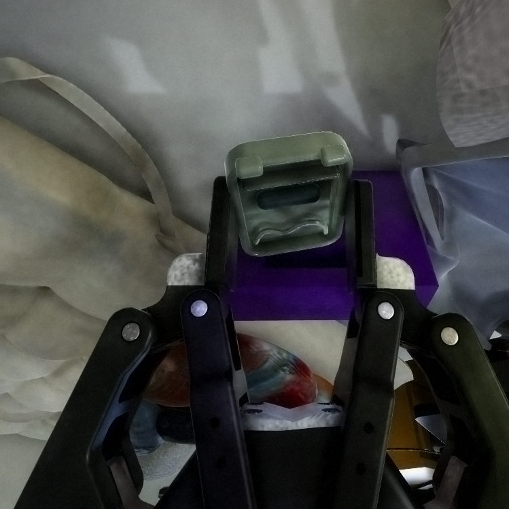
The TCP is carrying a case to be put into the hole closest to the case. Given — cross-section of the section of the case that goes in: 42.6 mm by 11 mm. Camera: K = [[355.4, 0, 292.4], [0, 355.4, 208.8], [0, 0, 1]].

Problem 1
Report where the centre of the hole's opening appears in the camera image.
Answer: (310, 256)
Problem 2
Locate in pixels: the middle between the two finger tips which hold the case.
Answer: (292, 186)
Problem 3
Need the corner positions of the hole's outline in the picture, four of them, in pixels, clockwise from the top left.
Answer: (263, 245), (356, 245), (360, 267), (261, 268)
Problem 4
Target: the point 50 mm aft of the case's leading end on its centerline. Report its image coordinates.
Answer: (290, 159)
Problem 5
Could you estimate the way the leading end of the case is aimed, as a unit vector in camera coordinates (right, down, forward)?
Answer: [0.01, 0.62, 0.78]
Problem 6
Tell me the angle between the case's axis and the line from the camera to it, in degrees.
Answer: 33.3 degrees
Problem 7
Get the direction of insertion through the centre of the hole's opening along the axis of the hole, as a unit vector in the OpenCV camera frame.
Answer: [0.00, 0.68, 0.73]
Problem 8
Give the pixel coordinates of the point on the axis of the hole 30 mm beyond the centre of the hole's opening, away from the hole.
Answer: (313, 212)
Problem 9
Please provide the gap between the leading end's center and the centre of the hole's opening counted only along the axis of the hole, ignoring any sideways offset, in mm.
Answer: 8.6 mm
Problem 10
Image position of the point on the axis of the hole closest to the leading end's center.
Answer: (311, 244)
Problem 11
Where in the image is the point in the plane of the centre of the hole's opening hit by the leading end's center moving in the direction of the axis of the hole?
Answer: (292, 253)
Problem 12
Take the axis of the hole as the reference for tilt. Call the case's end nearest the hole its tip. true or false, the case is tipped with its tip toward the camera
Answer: false
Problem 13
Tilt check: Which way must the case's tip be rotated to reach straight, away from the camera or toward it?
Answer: The tip must be rotated 4.4° toward the camera.
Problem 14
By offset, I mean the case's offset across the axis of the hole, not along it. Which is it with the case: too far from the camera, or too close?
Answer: Too far from the camera, 1.2 mm.
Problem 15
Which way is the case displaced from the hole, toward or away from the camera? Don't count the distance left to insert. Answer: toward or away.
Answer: away
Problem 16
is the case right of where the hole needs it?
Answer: no
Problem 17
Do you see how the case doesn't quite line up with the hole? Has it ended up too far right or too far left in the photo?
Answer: It's ended up too far left.
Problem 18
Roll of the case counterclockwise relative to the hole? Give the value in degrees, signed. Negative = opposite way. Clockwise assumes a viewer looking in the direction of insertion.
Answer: 10.6
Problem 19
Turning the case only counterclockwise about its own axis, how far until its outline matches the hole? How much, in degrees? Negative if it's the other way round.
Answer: -10.6
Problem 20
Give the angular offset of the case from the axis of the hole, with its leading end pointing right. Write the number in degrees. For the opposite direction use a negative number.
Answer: 0.3
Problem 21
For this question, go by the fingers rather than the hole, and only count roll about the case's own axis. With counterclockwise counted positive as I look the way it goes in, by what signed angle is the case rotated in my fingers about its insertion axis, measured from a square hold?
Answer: 11.0°
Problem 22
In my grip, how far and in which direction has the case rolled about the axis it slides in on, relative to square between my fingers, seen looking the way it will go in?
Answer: 11.0° counterclockwise
